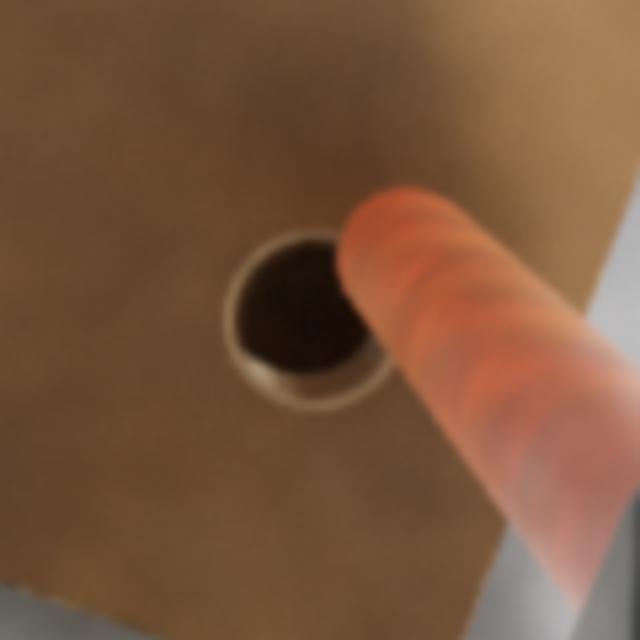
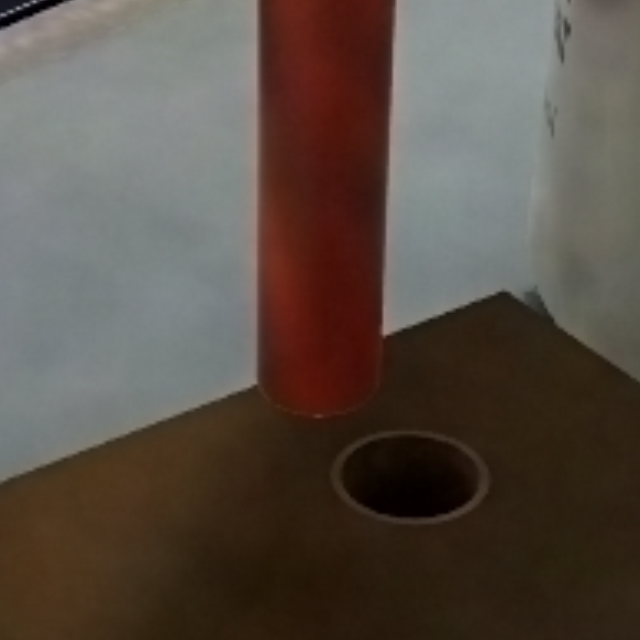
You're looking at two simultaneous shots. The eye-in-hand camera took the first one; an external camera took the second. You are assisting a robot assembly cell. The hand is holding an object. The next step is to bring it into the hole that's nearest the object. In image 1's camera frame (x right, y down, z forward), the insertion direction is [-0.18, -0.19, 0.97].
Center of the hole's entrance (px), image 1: [315, 320]
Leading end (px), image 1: [407, 258]
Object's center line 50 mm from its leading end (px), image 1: [489, 347]
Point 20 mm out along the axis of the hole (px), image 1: [341, 364]
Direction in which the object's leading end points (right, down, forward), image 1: [-0.17, -0.17, 0.97]
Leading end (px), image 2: [317, 381]
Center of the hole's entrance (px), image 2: [410, 475]
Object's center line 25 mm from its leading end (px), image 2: [325, 59]
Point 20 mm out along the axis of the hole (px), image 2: [423, 234]
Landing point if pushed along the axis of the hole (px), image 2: [314, 485]
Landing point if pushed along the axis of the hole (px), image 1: [394, 241]
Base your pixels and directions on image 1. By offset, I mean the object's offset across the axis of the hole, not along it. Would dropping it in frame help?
Yes
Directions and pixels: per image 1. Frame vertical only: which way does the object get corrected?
Toward the bottom
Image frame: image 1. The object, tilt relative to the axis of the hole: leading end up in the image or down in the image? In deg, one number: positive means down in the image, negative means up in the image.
1.4
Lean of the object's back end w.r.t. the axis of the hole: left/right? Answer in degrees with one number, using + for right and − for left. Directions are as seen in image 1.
-0.6
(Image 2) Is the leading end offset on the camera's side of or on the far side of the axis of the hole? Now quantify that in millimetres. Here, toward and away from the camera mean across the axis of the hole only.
Camera's side, 1.6 mm
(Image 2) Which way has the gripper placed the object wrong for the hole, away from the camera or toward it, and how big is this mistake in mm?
Toward the camera, 1.6 mm.
